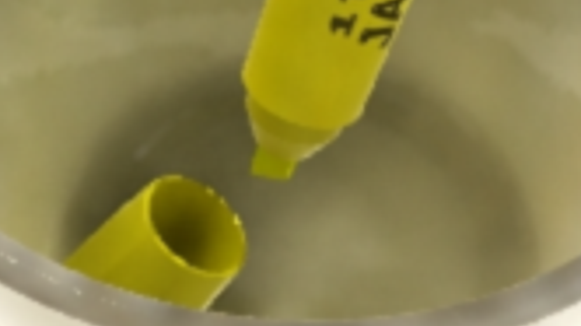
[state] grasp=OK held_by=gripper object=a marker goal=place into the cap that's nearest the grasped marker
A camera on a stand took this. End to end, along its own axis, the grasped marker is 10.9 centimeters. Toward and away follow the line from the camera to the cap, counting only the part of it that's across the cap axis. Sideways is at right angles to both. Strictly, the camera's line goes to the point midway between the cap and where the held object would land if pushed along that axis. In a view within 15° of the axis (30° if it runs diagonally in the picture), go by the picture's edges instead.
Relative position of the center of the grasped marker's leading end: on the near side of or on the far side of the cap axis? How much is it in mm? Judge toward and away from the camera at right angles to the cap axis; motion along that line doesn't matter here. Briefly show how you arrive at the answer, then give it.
Leading end at (264, 178), cap at (196, 225)
Gap along the axis ≈ 6.9 mm
Pushed straight in, it lands at (234, 208)
Its miss has a component of 39.0 px to the far side
Scale that way ≈ 4.62 px/mm
Offset = 39.0 / 4.62 = 8.4 mm
=> Far side, 8.4 mm
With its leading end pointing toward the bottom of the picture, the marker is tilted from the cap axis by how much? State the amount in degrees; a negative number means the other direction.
19
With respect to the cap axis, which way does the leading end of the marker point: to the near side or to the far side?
Far side
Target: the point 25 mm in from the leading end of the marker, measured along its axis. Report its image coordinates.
(321, 29)
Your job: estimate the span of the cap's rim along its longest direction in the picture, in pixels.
112 px
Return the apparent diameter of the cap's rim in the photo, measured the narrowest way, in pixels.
71 px
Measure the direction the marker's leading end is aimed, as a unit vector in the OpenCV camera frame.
[-0.35, 0.76, 0.55]
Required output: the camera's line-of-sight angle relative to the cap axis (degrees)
52°
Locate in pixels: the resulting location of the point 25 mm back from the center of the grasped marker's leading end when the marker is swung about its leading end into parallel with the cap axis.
(383, 63)
